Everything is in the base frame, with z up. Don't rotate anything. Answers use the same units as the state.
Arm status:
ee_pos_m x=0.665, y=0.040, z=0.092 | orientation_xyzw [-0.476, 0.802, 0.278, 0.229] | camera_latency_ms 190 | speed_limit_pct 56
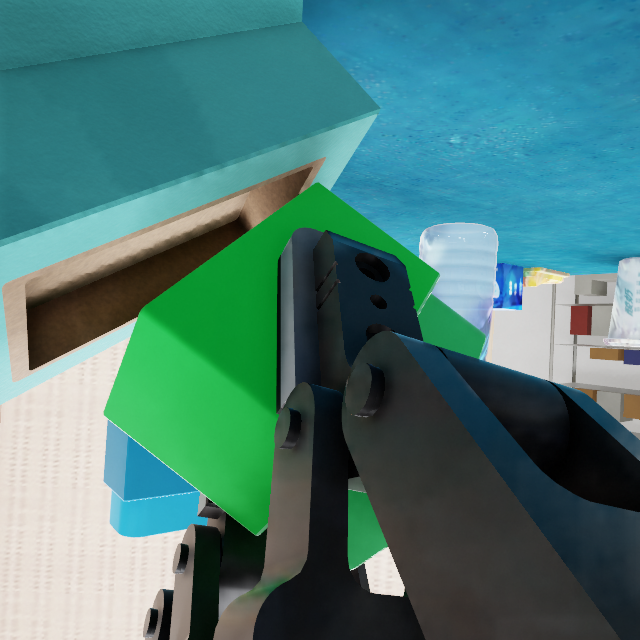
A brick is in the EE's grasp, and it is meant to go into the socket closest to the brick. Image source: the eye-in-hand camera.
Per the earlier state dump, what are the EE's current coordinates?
x=0.665, y=0.040, z=0.092
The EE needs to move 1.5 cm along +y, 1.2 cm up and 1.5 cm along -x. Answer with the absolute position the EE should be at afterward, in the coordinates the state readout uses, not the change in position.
x=0.650, y=0.055, z=0.104
